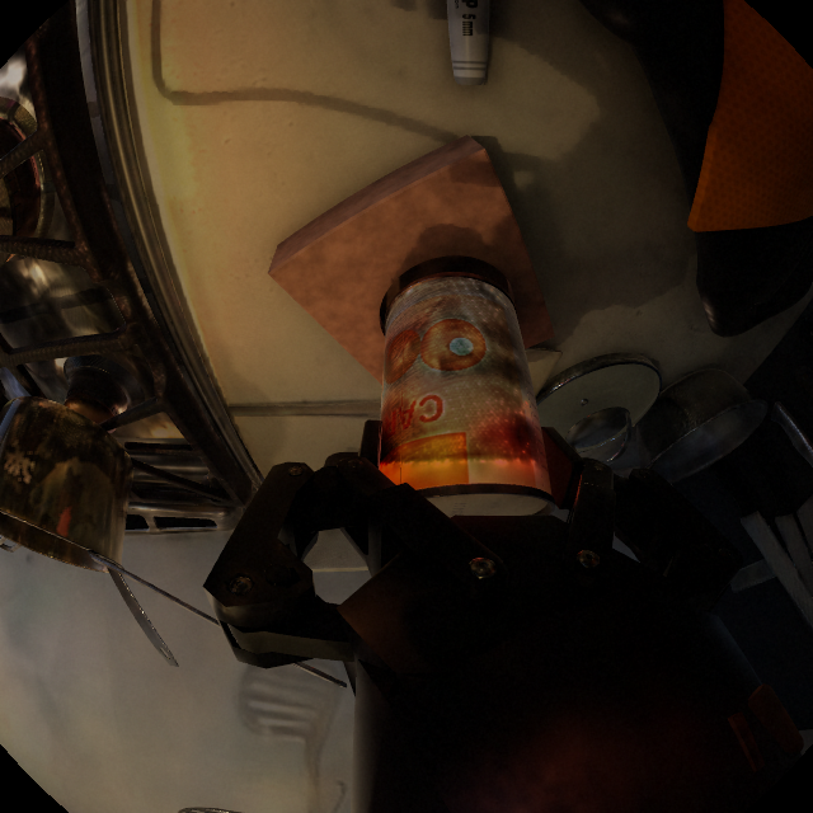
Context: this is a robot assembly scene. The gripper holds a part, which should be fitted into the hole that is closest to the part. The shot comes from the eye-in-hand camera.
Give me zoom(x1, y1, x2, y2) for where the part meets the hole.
zoom(250, 130, 720, 600)
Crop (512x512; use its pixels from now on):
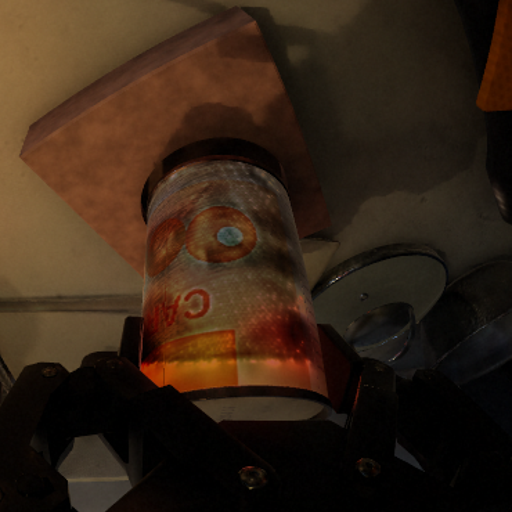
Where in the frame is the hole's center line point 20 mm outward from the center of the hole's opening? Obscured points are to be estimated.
(223, 227)
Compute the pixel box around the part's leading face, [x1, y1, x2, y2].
[147, 154, 290, 255]
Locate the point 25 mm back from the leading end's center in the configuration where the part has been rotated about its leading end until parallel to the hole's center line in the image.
(229, 245)
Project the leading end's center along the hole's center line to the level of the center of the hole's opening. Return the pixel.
(216, 201)
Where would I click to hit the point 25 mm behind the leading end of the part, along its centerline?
(222, 249)
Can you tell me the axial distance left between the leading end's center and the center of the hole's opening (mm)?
8.1
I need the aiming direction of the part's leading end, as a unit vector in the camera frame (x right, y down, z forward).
[0.01, -0.85, 0.52]
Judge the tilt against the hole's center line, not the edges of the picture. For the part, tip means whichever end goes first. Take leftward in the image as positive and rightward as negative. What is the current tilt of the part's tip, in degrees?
-8°
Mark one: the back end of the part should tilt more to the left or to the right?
right
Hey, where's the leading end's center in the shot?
(219, 211)
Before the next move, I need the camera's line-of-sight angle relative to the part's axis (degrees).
46
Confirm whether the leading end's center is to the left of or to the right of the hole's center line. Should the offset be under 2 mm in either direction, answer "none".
none
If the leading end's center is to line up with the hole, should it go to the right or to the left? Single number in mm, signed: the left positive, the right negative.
0.2
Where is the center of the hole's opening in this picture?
(215, 201)
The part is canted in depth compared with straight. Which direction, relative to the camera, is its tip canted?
Toward the camera
